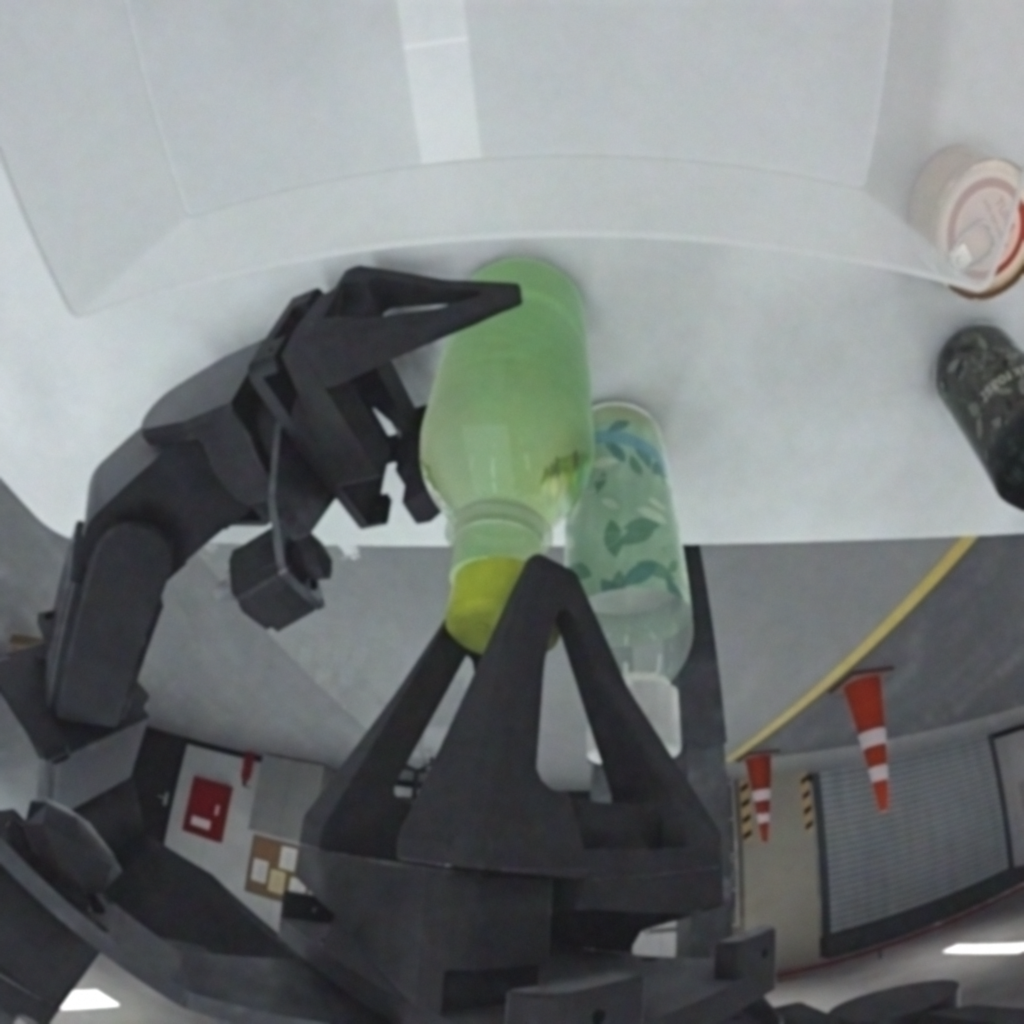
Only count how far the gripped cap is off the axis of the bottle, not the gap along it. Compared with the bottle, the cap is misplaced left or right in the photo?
Right

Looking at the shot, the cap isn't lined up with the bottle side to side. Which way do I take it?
Left

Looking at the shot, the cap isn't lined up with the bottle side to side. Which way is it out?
Right

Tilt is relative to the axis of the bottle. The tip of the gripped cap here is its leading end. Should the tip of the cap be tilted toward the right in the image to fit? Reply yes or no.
no

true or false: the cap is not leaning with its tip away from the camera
false

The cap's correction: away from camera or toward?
Away from the camera.
